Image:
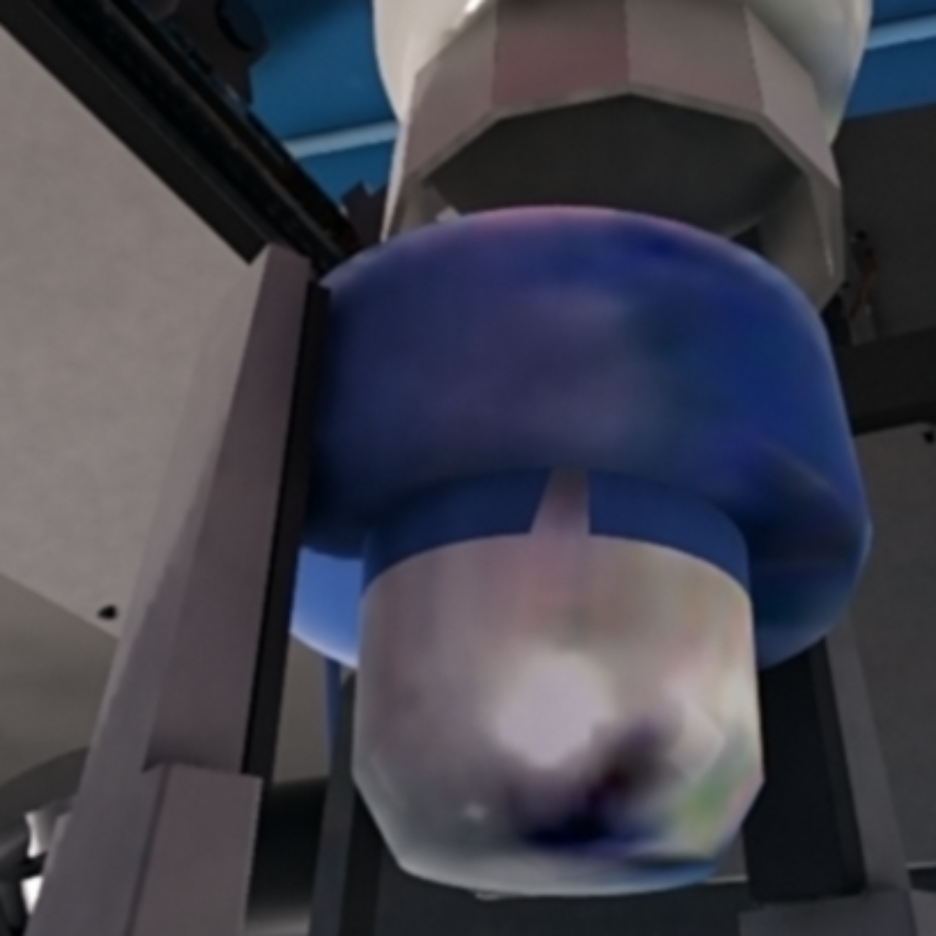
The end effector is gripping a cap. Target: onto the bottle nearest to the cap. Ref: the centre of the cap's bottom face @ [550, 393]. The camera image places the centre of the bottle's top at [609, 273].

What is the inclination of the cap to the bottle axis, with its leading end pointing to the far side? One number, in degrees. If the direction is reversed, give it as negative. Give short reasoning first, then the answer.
Leading end at [550, 393]
50 mm back along its center line: [555, 893]
If it were straight, that would be at [549, 883]
The difference has a component of 12.5 px to the far side
At about 3.31 px/mm, that's 12.5 / 3.31 = 3.8 mm
Its rear end leans asin(3.8 / 50) = 4° that way, so its leading end points to the near side
Answer: -4
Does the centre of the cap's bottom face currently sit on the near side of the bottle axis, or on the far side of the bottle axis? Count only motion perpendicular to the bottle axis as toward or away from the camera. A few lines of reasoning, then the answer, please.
Leading end at [550, 393], bottle at [609, 273]
Gap along the axis ≈ 14.6 mm
Pushed straight on, it lands at [551, 296]
Its miss has a component of 21.7 px to the far side
Scale that way ≈ 5.82 px/mm
Offset = 21.7 / 5.82 = 3.7 mm
Answer: far side
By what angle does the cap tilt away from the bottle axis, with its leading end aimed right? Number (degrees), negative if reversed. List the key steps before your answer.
Leading end at [550, 393]
50 mm back along its center line: [555, 893]
If it were straight, that would be at [549, 883]
The difference has a component of 4.6 px right
At about 12.21 px/mm, that's 4.6 / 12.21 = 0.4 mm
Its rear end leans asin(0.4 / 50) = 0° that way
Answer: 0
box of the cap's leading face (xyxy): [278, 208, 830, 516]
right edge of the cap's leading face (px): [827, 386]
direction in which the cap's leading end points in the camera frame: [0.03, -0.80, 0.60]
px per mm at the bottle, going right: 8.6
